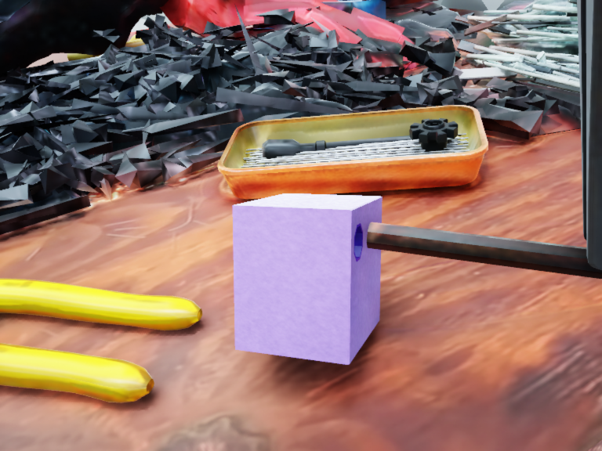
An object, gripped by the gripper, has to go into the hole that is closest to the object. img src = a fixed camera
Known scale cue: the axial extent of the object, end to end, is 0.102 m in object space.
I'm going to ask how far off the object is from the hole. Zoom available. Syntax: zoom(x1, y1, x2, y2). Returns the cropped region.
zoom(350, 180, 480, 310)
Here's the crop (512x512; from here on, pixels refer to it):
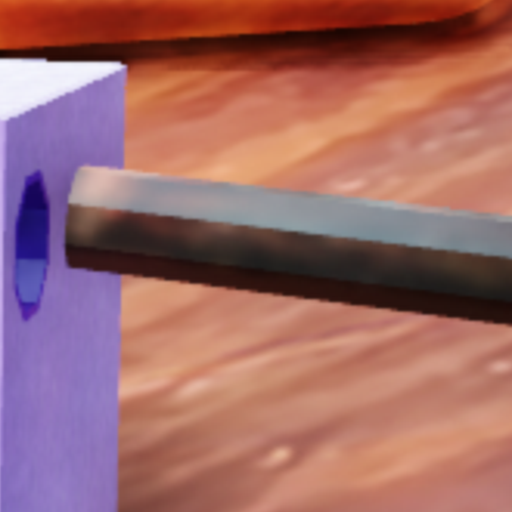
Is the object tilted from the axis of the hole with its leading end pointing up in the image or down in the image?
up
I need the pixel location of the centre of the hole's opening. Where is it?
[32, 245]
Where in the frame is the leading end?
[75, 216]
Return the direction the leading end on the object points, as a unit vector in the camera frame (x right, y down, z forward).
[-0.95, -0.12, 0.30]
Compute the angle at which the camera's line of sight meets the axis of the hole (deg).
77 degrees
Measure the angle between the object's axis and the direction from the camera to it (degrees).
80 degrees
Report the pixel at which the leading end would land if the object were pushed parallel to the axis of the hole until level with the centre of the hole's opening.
[28, 213]
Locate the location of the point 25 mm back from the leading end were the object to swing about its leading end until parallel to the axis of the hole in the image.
[429, 235]
